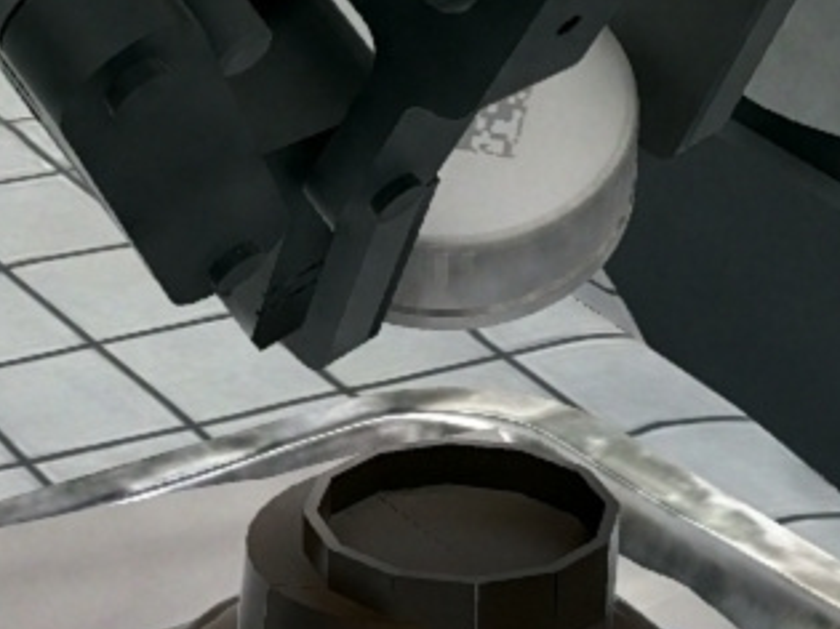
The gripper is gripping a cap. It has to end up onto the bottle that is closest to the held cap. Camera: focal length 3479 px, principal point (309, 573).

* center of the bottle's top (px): (462, 507)
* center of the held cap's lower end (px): (442, 178)
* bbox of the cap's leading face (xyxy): [251, 34, 633, 331]
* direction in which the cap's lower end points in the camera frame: [0.00, 0.54, 0.84]
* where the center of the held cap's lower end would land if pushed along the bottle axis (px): (435, 486)

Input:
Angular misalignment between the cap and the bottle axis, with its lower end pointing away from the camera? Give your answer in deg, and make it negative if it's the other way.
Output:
29

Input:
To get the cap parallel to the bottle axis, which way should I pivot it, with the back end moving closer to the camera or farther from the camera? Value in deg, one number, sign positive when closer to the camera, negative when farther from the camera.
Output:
-29

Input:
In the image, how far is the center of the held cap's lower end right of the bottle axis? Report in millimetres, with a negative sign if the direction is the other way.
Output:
-2.9

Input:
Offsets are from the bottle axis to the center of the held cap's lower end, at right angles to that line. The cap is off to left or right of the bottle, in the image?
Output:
Left

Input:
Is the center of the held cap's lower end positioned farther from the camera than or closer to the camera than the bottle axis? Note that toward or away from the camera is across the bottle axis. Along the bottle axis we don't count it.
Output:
farther
